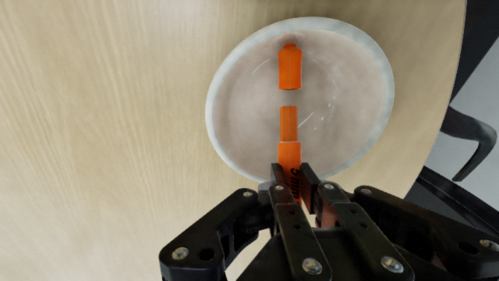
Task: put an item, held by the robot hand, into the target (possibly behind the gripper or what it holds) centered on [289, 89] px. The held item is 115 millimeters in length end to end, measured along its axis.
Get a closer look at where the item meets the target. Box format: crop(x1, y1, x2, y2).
crop(230, 70, 340, 180)
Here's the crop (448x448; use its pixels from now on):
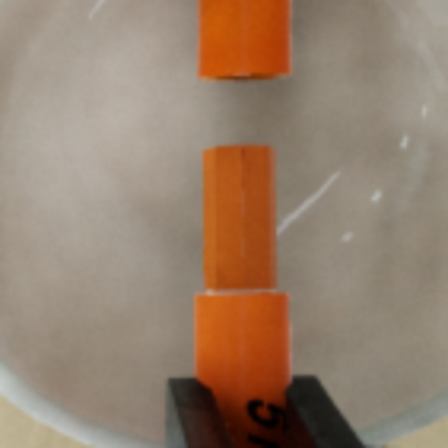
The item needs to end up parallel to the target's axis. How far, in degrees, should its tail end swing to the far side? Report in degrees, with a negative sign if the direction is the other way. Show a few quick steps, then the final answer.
If it were straight, the item would be seen about 90° from end-on
It's seen about 82° from end-on
Its tail end leans 90 - 82 = 8° to the near side, so its leading end points to the far side
=> 8
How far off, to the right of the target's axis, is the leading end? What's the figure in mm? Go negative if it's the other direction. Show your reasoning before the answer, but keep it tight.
Leading end at (238, 149), target at (244, 77)
Gap along the axis ≈ 13.5 mm
Pushed straight in, it lands at (238, 75)
Its miss has a component of 5.1 px left
Scale that way ≈ 5.41 px/mm
Offset = 5.1 / 5.41 = 0.9 mm
=> -0.9
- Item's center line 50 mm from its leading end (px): (242, 415)
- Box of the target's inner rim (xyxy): [204, 74, 284, 80]
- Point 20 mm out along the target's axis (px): (244, 183)
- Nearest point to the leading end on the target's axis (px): (244, 149)
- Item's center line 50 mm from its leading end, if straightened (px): (238, 407)
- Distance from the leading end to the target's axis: 4.9 mm
